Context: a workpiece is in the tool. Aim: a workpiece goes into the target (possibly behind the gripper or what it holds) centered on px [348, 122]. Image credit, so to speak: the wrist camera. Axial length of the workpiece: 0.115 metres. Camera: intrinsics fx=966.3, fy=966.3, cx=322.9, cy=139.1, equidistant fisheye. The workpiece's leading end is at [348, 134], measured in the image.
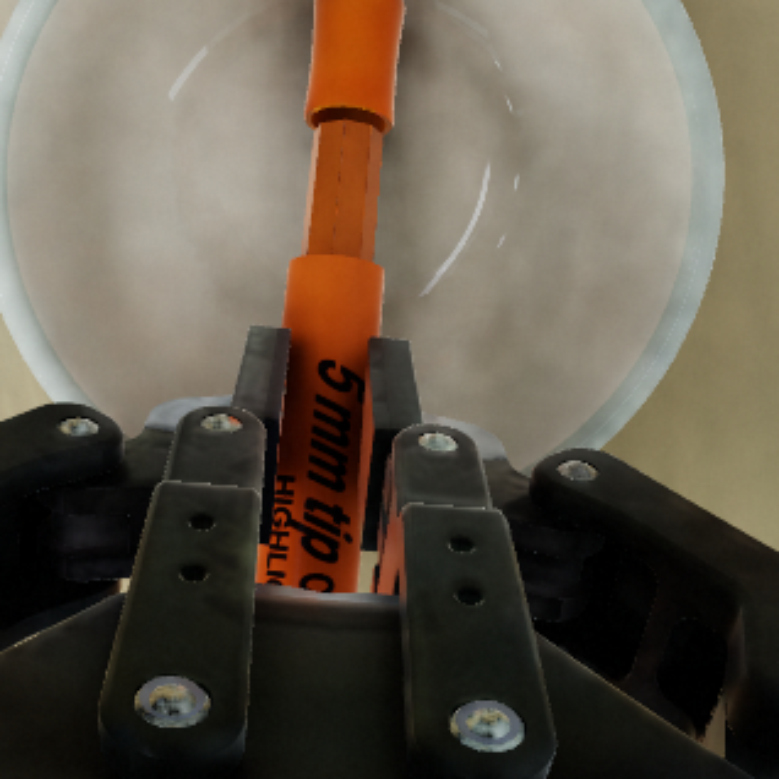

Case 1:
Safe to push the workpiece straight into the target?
Yes. It's lined up and straight, so slide it straight in.
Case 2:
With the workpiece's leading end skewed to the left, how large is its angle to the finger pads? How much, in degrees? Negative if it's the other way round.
0
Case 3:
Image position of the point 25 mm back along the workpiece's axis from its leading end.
[337, 257]
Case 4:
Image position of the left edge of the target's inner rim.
[309, 119]
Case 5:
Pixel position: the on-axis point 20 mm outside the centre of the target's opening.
[338, 220]
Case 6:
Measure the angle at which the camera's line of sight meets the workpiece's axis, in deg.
66
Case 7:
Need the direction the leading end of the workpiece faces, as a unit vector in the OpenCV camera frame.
[0.09, -0.92, 0.39]
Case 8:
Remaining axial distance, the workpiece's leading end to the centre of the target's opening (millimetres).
2.5 mm
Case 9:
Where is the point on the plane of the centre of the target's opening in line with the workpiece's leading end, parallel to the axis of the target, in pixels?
[349, 122]
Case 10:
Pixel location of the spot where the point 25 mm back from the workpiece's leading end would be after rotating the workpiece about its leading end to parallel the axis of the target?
[336, 258]
